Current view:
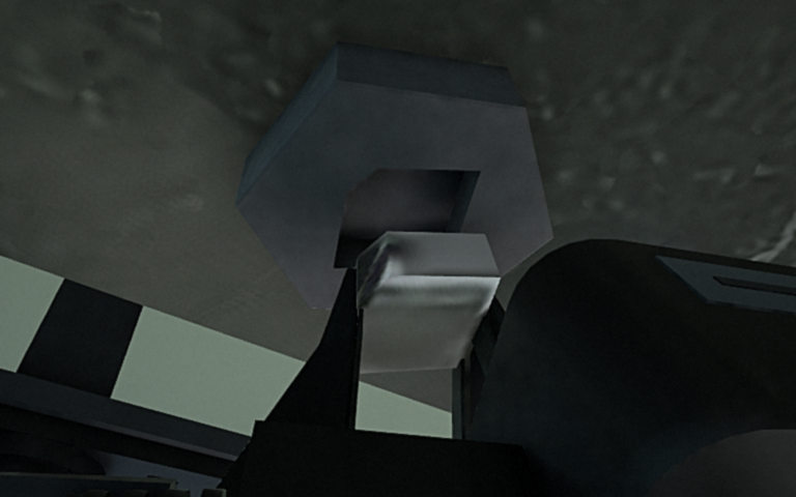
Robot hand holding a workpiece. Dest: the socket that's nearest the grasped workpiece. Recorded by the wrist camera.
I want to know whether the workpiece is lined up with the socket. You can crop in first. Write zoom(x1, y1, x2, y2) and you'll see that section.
zoom(180, 90, 530, 440)
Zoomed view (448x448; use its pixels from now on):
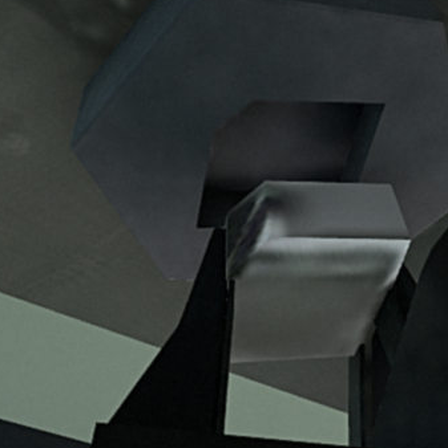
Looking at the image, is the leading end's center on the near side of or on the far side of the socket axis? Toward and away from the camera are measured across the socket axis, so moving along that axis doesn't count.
far side
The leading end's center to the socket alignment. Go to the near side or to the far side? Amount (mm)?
near side, 7.0 mm
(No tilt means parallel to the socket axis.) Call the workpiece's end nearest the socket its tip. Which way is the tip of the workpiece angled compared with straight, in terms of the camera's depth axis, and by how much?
Away from the camera, 10.7°
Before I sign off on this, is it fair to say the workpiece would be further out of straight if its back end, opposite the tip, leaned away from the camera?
No
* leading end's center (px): (295, 252)
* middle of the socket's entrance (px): (284, 170)
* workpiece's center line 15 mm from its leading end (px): (300, 296)
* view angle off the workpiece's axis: 36.5°
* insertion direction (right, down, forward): [-0.06, -0.68, 0.73]
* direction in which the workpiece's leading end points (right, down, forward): [-0.06, -0.53, 0.84]
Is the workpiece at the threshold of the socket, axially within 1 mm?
no
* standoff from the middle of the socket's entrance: 19.5 mm
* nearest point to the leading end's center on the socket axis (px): (290, 230)
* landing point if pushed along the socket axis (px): (288, 192)
